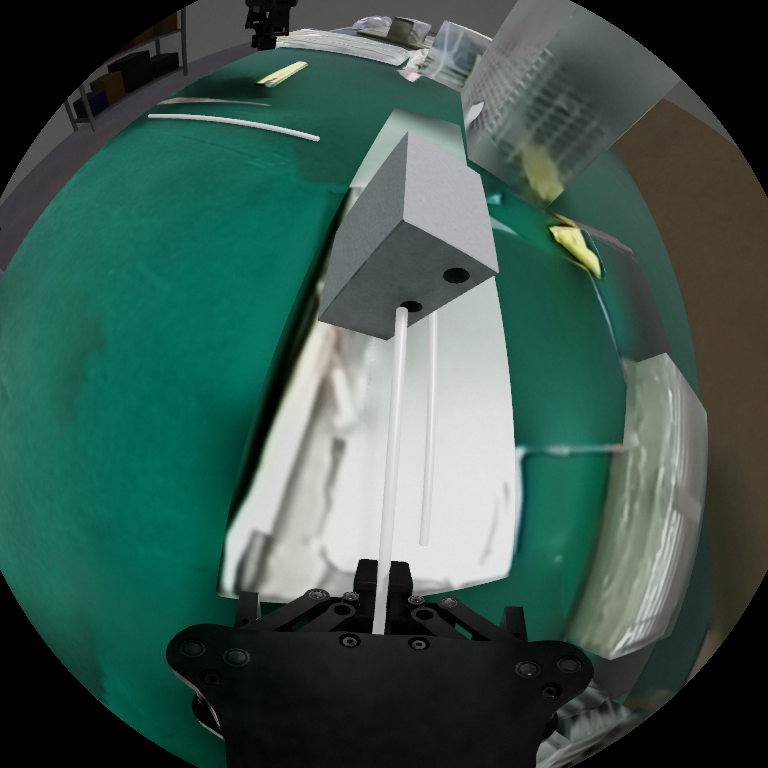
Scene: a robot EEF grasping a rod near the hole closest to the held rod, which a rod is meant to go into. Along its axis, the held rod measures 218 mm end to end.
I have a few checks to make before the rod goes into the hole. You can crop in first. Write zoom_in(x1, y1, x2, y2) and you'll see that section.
zoom_in(350, 270, 460, 380)
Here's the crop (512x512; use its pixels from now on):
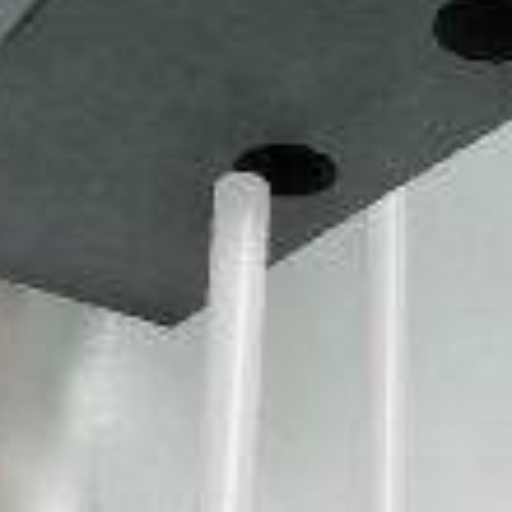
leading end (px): (242, 180)
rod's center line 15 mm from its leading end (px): (233, 345)
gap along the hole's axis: 2.9 mm
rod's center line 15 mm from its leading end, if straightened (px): (232, 341)
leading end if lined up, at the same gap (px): (284, 199)
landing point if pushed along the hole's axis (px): (244, 151)
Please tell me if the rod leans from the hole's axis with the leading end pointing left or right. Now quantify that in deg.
0 degrees
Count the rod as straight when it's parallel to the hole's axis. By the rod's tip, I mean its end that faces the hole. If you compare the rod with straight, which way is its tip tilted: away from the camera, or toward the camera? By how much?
Toward the camera, 3 degrees
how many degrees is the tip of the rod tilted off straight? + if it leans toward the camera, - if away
+3°
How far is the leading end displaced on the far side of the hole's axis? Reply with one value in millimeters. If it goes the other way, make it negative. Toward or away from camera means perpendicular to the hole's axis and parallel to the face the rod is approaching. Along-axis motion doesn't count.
-2.9
